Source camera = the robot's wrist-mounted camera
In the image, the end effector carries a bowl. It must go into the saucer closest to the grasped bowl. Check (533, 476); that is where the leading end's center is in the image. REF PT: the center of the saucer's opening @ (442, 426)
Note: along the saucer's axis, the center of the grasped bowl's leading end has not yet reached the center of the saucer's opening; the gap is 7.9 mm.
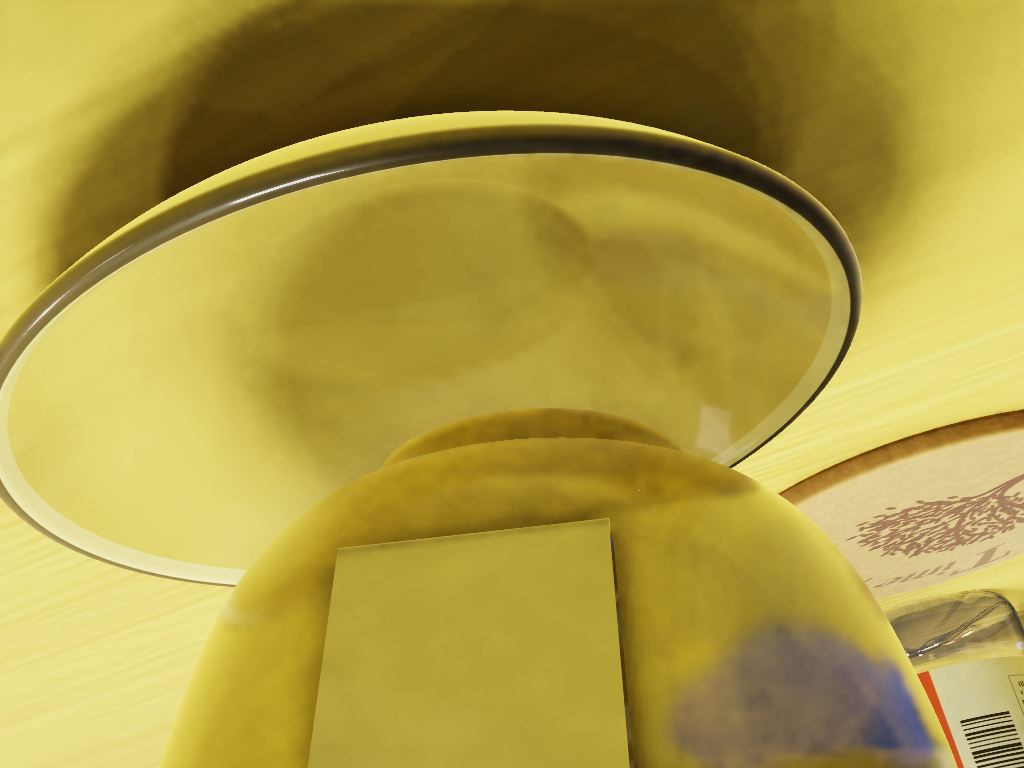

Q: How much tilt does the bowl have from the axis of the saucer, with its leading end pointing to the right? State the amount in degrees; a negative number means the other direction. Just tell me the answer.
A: 9
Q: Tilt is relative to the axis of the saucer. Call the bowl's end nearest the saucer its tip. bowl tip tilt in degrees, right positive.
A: 9
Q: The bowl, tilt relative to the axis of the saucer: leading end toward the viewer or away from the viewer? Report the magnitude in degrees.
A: 0 degrees
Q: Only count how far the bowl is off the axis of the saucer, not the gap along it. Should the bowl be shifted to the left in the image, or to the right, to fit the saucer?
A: It should be shifted to the left.
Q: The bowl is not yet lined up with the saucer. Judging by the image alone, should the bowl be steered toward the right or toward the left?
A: Toward the left
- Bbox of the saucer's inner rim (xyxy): [2, 160, 842, 582]
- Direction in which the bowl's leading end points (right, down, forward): [-0.04, -0.88, 0.47]
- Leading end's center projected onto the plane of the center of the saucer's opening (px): (518, 412)
